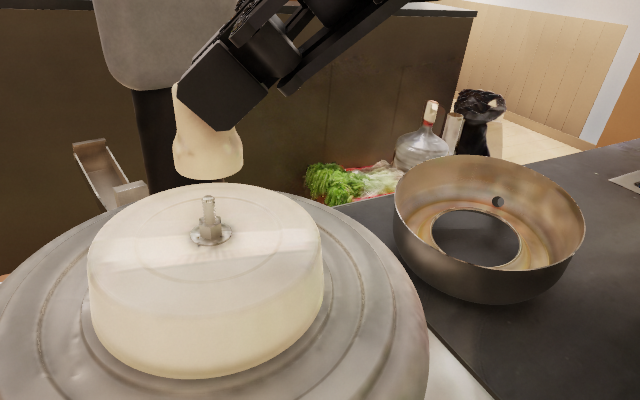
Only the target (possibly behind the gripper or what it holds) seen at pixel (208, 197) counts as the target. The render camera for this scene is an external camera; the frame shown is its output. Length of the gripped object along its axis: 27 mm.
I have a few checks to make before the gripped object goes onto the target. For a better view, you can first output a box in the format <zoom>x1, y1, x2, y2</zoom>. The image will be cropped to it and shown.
<zoom>150, 110, 270, 230</zoom>
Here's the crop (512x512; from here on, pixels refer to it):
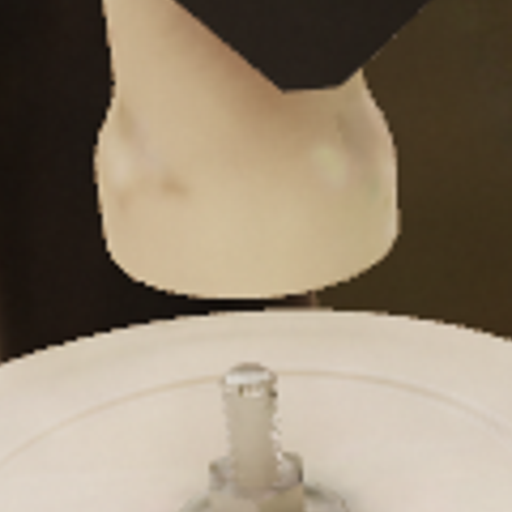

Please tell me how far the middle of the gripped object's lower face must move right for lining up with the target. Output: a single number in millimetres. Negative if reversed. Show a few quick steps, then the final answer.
Bottom at (255, 235), target at (248, 373)
Gap along the axis ≈ 14.2 mm
Pushed straight on, it lands at (268, 389)
Its miss has a component of 18.6 px right
Scale that way ≈ 12.43 px/mm
Offset = 18.6 / 12.43 = 1.5 mm
Answer: -1.5

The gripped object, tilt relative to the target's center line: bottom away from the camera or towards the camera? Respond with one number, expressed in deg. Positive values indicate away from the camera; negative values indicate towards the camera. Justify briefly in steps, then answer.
Bottom at (255, 235)
10 mm back along its center line: (244, 116)
If it were straight, that would be at (246, 116)
The difference has a component of 0.5 px away from the camera
At about 5.14 px/mm, that's 0.5 / 5.14 = 0.1 mm
Its top leans asin(0.1 / 10) = 1° that way, so its bottom points towards the camera
Answer: -1

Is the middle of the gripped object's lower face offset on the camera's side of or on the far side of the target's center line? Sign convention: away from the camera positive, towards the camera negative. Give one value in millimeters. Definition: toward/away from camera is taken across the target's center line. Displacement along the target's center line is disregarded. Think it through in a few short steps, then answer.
Bottom at (255, 235), target at (248, 373)
Gap along the axis ≈ 14.2 mm
Pushed straight on, it lands at (268, 389)
Its miss has a component of 17.7 px towards the camera
Scale that way ≈ 6.18 px/mm
Offset = 17.7 / 6.18 = 2.9 mm
Answer: -2.9
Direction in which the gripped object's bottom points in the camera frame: [-0.06, 0.86, 0.51]
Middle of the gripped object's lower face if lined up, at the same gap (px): (234, 220)
